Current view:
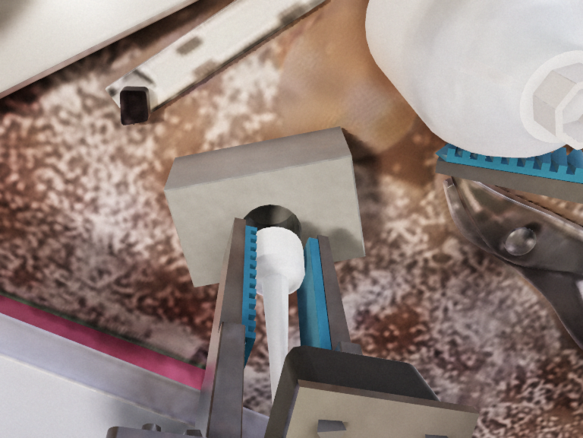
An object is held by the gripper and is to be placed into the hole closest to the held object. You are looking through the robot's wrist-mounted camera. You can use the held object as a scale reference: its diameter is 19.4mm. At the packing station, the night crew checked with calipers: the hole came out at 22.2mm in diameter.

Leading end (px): (273, 249)
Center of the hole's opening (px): (270, 232)
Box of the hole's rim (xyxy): [239, 204, 301, 259]
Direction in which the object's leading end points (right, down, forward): [-0.05, -0.61, 0.79]
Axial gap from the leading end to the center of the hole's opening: 14.9 mm
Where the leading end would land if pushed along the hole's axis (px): (272, 227)
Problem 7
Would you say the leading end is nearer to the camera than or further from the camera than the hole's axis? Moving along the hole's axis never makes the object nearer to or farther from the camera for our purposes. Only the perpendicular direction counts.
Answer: Nearer
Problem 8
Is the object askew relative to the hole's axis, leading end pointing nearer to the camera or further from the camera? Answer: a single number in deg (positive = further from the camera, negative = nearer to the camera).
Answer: -10
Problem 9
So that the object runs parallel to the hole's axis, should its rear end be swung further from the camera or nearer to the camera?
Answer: Nearer
